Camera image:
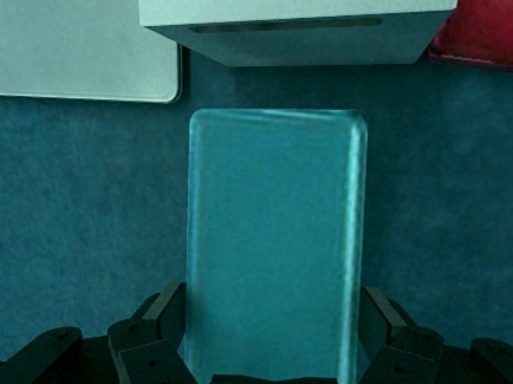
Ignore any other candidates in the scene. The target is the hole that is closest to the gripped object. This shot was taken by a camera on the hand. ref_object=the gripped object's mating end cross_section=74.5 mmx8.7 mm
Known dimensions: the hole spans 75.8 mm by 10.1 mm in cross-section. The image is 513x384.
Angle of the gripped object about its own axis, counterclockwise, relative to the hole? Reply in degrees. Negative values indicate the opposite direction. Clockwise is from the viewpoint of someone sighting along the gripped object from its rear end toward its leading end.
-15
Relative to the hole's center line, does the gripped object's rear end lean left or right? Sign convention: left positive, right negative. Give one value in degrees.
-2
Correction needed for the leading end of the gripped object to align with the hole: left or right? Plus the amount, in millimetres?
0.1 mm left
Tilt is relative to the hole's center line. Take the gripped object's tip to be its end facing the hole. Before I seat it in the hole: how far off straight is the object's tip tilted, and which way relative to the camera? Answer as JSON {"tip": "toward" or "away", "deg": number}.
{"tip": "away", "deg": 12}
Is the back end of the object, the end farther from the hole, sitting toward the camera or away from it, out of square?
Toward the camera
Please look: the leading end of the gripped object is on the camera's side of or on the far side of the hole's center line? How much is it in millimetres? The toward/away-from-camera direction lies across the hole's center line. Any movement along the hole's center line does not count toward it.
0.2 mm to the far side
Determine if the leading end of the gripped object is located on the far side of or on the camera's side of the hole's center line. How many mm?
0.2 mm to the far side
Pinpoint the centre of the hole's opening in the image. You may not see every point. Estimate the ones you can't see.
(279, 26)
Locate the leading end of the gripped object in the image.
(276, 109)
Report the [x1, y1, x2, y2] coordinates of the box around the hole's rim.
[188, 18, 382, 33]
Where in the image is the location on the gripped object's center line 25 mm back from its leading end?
(276, 170)
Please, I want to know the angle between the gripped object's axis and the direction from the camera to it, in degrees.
75
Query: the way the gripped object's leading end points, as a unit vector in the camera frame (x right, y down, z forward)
[-0.01, -1.00, -0.07]
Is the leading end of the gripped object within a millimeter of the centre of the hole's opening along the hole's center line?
No
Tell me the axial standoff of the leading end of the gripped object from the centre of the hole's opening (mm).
30.3
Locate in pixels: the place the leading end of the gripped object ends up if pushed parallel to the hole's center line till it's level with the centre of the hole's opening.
(279, 26)
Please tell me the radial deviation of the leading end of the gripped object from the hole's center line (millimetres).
0.2
